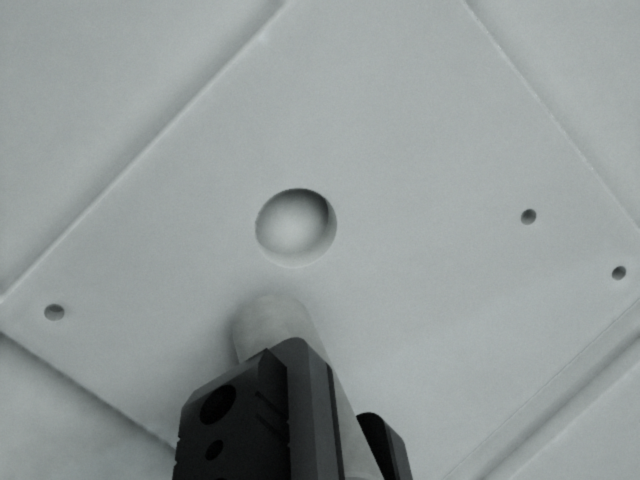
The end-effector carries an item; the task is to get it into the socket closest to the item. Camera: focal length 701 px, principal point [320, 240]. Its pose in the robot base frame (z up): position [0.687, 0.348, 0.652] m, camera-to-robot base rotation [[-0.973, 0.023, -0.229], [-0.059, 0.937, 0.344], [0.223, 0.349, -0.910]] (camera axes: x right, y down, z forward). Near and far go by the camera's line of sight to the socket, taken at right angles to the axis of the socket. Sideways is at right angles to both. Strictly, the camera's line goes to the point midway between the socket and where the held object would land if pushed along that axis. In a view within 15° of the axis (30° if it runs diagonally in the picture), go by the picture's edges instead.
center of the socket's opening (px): [296, 228]
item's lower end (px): [271, 327]
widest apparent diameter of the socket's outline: 84 px
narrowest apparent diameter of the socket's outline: 76 px
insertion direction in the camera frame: [-0.22, -0.35, 0.91]
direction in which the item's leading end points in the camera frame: [-0.25, -0.43, 0.87]
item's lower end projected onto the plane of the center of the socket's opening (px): [265, 308]
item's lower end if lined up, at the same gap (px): [305, 244]

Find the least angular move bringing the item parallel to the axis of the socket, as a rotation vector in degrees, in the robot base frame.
[5, 2, 0]

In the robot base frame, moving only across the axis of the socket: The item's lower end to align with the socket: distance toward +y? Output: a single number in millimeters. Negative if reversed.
-17.9

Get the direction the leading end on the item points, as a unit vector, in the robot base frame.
[0.04, -0.09, -1.00]

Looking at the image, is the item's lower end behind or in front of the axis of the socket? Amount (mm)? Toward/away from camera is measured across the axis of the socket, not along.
behind, 14.0 mm

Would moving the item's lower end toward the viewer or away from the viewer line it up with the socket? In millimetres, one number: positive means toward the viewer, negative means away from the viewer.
14.0

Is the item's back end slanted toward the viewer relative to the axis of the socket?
no

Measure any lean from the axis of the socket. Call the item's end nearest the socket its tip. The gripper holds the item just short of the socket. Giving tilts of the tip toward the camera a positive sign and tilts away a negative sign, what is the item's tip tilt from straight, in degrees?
+6°

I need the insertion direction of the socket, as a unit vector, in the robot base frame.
[0.00, 0.00, -1.00]

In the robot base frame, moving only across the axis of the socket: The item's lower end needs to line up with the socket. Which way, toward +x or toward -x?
-x
